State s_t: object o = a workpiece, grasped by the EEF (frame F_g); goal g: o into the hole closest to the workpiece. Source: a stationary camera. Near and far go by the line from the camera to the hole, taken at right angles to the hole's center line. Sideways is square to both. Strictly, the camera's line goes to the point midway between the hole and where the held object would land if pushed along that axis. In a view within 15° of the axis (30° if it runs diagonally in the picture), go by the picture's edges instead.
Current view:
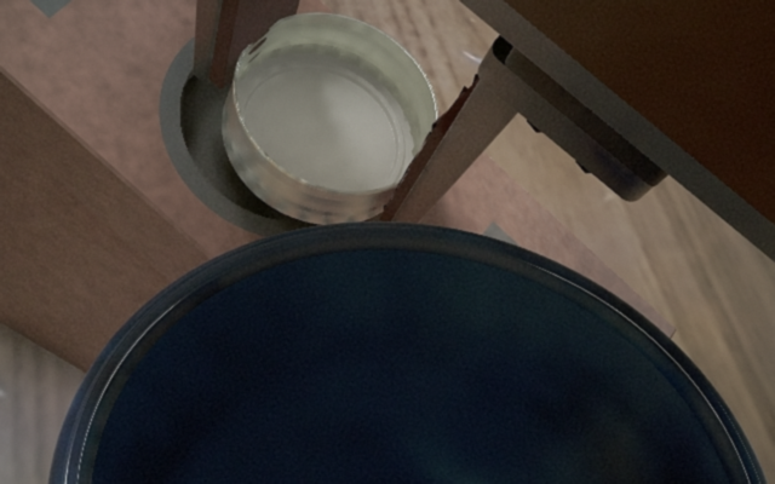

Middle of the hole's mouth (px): (282,124)
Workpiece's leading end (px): (319,138)
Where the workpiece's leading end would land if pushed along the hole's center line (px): (313,146)
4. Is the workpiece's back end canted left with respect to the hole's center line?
Yes
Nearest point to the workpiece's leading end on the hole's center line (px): (287,116)
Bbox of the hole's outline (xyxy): [179, 33, 377, 221]
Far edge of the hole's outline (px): (333,57)
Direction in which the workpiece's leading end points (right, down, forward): [-0.31, 0.44, 0.84]
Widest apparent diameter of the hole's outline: 208 px
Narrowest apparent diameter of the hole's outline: 175 px
